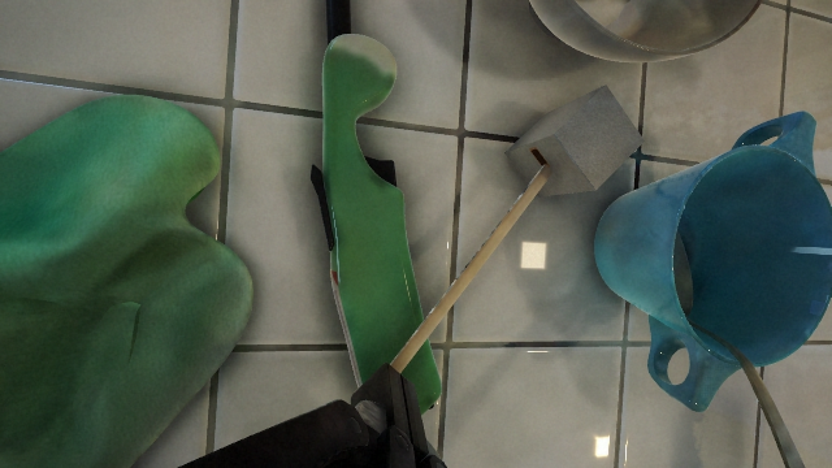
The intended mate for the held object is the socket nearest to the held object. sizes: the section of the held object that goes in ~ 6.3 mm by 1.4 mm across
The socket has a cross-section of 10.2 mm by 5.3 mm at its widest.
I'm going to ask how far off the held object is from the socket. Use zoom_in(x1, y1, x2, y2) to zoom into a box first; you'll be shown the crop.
zoom_in(490, 100, 620, 230)
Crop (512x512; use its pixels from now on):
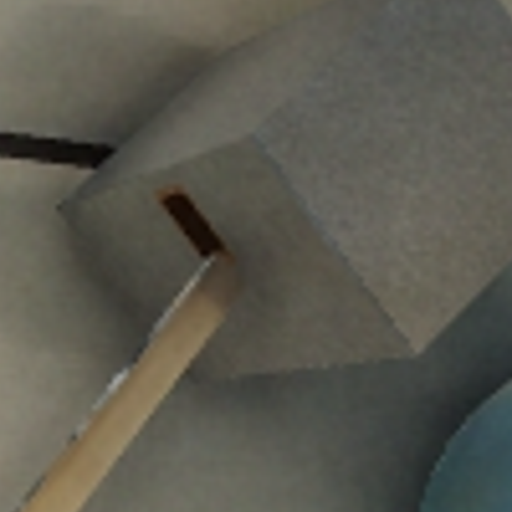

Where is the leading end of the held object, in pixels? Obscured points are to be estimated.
[229, 269]

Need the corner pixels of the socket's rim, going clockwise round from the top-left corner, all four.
[158, 198], [182, 190], [231, 256], [207, 262]

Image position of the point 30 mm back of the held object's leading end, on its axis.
[89, 453]

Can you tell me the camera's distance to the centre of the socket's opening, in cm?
19.7 cm

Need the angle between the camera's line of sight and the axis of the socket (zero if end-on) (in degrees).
60.2 degrees

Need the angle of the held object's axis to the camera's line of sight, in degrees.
58.6 degrees

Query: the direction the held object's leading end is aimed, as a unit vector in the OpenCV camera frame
[0.62, -0.75, 0.21]

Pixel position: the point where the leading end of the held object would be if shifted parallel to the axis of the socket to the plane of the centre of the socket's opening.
[236, 263]

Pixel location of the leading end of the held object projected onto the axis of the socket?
[188, 233]

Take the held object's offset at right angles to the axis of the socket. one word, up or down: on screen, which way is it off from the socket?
down

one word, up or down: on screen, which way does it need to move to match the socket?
up

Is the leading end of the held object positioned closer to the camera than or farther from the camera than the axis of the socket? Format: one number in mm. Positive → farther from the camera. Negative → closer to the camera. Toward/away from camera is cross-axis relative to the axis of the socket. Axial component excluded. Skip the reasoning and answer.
-0.5

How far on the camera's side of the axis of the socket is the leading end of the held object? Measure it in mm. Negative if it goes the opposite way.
0.5

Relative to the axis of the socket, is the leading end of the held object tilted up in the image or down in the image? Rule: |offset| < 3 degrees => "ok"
up

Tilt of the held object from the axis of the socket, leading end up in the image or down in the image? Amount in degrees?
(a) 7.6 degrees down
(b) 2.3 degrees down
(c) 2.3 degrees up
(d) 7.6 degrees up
d

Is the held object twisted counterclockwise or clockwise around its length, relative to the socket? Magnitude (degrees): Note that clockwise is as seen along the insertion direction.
Hard to tell from this view: probably between 44.0 degrees clockwise and 0.0 degrees. I'd look again from closer, or from another side.

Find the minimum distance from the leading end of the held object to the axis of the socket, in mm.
6.7 mm
